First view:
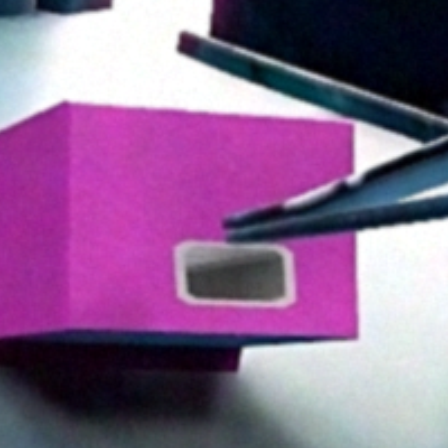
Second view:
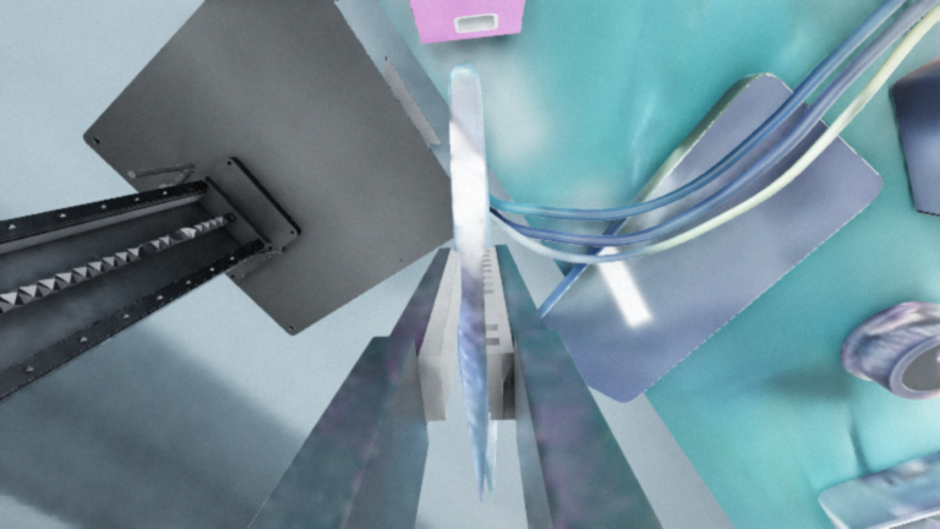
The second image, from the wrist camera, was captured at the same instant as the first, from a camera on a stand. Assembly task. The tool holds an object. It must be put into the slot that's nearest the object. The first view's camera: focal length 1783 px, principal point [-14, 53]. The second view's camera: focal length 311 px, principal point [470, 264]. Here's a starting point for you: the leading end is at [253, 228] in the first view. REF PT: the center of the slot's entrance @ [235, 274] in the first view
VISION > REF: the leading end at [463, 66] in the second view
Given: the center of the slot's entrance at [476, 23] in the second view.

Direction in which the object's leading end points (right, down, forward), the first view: [-0.29, 0.19, 0.94]
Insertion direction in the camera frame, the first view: [-0.30, 0.18, 0.94]
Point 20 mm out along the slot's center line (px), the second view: [480, 87]
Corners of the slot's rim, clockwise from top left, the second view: [457, 18], [494, 14], [494, 27], [459, 31]
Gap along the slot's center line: 14.7 mm
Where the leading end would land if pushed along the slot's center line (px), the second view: [459, 17]
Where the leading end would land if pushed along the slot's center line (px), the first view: [191, 241]
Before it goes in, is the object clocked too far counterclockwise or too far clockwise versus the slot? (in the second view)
counterclockwise
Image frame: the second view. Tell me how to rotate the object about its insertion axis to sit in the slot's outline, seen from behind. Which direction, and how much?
Clockwise, 9 degrees
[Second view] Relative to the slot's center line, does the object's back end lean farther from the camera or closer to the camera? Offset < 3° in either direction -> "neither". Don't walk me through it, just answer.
neither
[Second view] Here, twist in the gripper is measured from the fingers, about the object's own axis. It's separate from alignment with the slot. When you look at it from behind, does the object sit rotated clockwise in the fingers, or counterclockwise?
counterclockwise
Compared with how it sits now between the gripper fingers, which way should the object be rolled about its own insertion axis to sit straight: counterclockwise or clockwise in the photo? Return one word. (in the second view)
clockwise
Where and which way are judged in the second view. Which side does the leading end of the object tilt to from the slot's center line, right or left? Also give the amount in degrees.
Right, 1°
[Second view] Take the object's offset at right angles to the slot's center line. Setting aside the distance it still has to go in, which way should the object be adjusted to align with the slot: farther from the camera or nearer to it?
Farther
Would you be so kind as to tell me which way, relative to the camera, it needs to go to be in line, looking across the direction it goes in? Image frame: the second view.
Away from the camera
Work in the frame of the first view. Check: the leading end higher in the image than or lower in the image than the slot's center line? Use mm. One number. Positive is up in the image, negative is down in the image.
4.1
